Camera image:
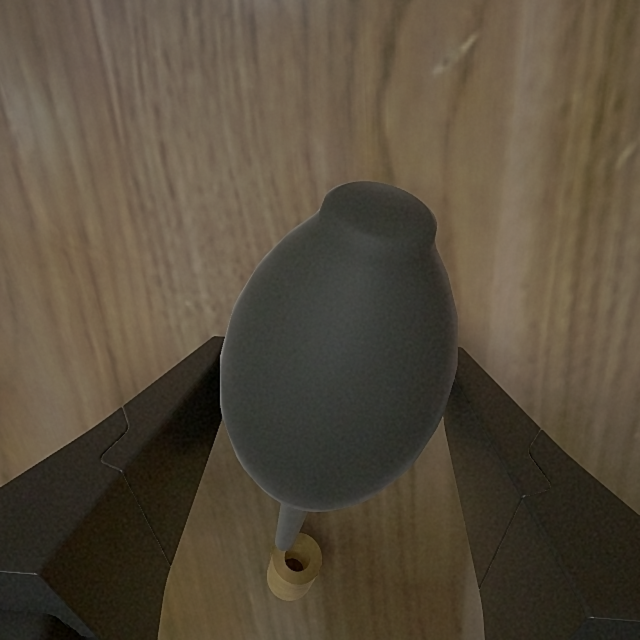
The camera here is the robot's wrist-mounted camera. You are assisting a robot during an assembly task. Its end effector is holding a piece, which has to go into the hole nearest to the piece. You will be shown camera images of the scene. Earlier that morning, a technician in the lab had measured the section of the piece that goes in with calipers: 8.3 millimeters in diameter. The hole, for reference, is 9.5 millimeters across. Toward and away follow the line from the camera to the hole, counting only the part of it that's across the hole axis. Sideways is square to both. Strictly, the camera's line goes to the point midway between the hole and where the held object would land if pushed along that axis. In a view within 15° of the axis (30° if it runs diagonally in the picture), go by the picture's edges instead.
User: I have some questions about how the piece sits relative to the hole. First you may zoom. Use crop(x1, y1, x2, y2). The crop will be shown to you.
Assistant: crop(220, 500, 330, 610)
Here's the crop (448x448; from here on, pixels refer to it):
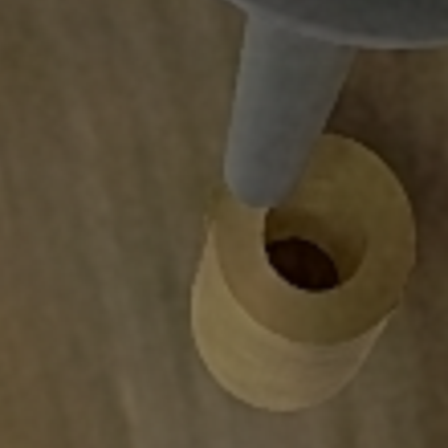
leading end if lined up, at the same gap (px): (332, 195)

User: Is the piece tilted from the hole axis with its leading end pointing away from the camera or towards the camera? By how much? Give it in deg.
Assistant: 8° towards

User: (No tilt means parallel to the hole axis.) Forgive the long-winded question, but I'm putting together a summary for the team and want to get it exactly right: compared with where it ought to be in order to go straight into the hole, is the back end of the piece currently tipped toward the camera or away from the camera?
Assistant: Away
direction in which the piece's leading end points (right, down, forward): [-0.17, 0.73, 0.66]
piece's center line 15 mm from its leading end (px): (284, 91)
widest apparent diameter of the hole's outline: 113 px
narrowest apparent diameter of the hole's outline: 105 px
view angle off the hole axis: 17°
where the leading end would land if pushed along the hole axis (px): (247, 215)
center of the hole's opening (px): (315, 234)
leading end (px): (261, 175)
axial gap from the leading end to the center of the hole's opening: 11.7 mm
